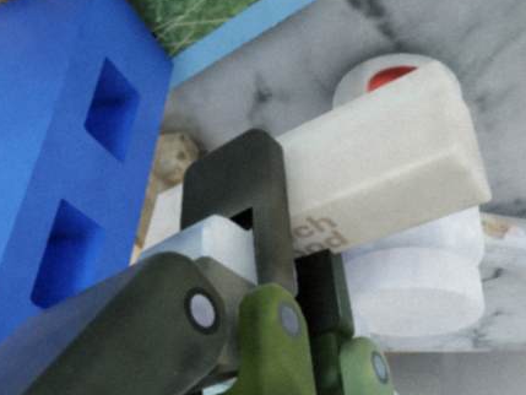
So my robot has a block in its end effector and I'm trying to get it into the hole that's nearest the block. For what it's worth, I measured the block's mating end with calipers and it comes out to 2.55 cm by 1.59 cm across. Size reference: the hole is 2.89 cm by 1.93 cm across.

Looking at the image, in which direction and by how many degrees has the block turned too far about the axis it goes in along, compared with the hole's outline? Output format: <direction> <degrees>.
clockwise 9
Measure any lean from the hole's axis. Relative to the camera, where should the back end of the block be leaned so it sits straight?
Away from the camera
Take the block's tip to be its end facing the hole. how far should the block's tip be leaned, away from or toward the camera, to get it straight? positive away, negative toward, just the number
-11°
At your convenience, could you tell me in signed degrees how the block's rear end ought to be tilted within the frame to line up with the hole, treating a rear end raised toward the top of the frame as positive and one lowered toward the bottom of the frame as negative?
-13°
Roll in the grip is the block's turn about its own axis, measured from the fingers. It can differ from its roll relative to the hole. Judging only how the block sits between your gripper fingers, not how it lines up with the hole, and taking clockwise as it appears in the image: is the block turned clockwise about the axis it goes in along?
Yes
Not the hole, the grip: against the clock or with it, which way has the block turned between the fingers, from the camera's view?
with
